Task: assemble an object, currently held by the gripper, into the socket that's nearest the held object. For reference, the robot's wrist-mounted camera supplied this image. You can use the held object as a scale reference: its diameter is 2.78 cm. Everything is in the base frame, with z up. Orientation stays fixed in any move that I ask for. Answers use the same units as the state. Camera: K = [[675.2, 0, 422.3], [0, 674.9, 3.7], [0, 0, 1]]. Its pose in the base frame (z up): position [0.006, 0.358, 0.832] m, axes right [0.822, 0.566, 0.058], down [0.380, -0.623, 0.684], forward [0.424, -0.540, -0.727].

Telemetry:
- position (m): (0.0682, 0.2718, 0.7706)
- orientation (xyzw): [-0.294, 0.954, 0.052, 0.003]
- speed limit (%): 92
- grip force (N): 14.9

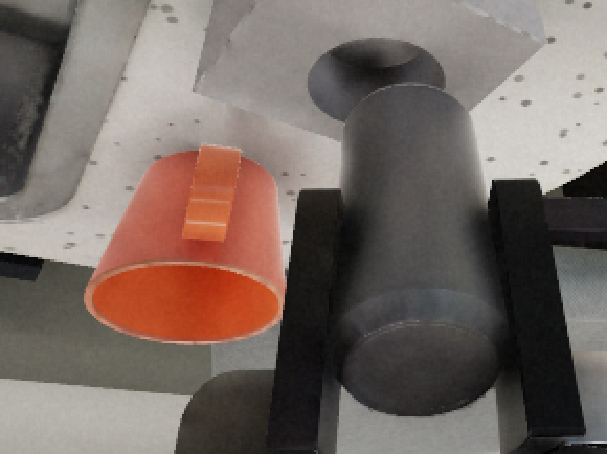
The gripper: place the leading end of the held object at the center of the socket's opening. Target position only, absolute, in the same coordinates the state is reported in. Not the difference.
(0.0617, 0.2697, 0.7604)

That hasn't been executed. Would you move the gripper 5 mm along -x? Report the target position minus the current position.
(-0.0050, 0.0000, 0.0000)
